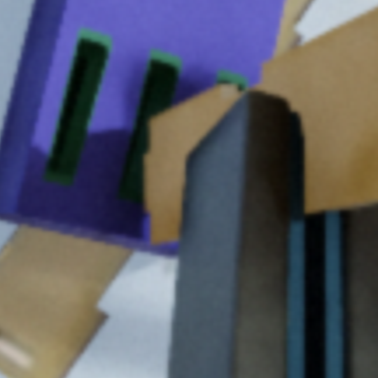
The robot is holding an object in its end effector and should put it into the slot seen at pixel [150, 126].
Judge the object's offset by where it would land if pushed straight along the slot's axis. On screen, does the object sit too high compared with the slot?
No

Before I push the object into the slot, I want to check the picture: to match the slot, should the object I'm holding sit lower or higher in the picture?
higher
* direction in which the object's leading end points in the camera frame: [-0.46, 0.13, 0.88]
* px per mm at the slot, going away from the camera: 5.6
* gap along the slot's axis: 3 mm

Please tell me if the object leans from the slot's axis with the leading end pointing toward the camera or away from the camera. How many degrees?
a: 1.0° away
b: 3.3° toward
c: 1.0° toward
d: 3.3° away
b

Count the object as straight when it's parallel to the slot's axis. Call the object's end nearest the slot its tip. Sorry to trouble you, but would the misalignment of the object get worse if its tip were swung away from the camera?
No

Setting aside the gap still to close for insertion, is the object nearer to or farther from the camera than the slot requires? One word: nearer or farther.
nearer

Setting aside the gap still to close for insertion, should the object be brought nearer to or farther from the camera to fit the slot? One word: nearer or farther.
farther
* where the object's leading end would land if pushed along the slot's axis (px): (147, 183)

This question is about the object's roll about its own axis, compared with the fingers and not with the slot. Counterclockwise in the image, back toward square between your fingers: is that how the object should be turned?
No

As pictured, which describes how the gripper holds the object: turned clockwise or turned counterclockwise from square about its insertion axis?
It's held turned counterclockwise from square.

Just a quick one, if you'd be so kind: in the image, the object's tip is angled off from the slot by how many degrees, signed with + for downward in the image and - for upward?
+3.5°
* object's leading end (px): (152, 183)
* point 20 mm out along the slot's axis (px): (186, 115)
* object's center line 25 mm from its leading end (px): (205, 164)
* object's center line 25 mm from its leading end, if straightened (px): (199, 176)
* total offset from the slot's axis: 10 mm
